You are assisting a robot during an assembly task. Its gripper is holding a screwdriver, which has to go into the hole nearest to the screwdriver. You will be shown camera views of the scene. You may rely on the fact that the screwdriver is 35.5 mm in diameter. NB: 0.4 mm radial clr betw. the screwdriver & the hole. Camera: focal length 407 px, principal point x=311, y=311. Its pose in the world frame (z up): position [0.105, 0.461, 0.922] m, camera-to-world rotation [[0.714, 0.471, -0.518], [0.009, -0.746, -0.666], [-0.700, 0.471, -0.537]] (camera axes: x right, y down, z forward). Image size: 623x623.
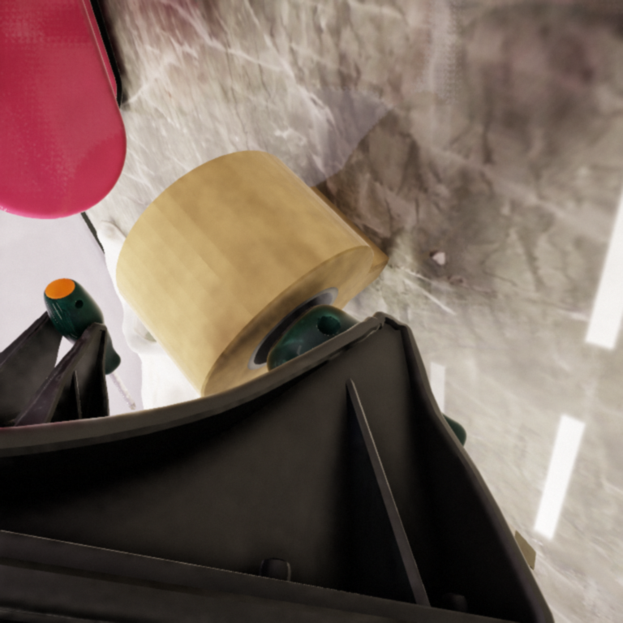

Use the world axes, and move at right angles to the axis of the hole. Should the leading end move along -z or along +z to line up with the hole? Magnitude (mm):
-z, 8.7 mm

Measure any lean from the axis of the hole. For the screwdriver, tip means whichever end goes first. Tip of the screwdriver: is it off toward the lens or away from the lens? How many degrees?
Toward the lens, 5°

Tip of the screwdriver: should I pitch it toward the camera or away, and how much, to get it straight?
Away, 5°

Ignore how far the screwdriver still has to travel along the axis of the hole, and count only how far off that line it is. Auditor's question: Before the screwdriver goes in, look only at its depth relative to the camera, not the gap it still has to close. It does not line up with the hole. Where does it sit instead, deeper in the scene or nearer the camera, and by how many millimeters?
Nearer the camera, 16.0 mm

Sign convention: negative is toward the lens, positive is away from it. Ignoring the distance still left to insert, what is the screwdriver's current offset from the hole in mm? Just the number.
-16.0

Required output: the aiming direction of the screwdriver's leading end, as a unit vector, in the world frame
[-0.91, 0.40, 0.11]

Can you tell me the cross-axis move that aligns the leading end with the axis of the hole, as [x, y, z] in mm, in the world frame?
[-4.9, -12.5, -8.7]

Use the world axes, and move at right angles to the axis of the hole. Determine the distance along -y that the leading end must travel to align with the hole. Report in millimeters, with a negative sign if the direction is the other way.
12.5

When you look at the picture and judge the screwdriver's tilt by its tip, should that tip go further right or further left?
The tip should go further right.

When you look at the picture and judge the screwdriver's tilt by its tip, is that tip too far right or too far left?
The tip is too far left.

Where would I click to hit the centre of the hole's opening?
x=294, y=329

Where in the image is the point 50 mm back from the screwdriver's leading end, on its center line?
x=409, y=442

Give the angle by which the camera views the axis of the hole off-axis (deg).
77 degrees

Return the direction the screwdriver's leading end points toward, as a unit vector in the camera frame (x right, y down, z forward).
[-0.72, -0.68, 0.15]

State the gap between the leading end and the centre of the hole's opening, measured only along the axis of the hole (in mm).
2.8 mm

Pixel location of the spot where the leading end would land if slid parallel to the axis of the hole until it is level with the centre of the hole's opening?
x=284, y=322

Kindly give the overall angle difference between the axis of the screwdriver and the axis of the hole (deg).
7 degrees

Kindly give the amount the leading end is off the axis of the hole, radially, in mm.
16.0 mm
